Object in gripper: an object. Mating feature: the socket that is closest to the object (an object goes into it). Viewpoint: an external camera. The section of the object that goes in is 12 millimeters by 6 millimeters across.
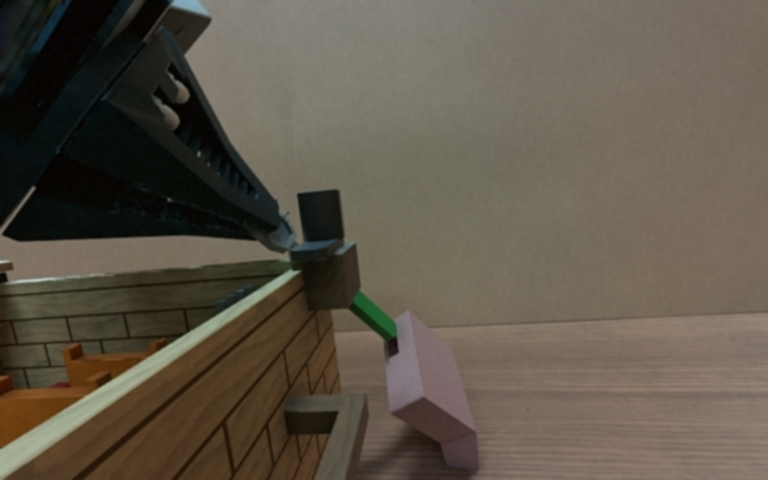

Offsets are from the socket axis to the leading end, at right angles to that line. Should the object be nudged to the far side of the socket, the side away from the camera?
No
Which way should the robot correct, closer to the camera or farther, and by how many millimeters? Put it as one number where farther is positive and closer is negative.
-2 mm
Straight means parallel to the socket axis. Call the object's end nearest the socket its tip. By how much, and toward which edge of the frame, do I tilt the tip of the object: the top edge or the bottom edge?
3° toward the top edge
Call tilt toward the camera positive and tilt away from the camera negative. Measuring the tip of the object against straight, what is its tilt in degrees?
+4°
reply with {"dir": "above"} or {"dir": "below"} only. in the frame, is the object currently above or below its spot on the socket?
{"dir": "above"}
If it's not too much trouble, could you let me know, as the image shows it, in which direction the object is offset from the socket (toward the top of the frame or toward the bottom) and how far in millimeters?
Toward the top of the frame, 6 mm
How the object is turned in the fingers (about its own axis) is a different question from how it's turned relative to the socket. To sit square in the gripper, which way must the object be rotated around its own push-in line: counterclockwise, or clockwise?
It must be rotated counterclockwise, by 7 degrees.
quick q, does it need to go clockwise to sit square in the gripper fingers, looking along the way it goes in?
no
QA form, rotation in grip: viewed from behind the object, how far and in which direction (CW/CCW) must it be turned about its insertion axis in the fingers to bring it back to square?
7° CCW
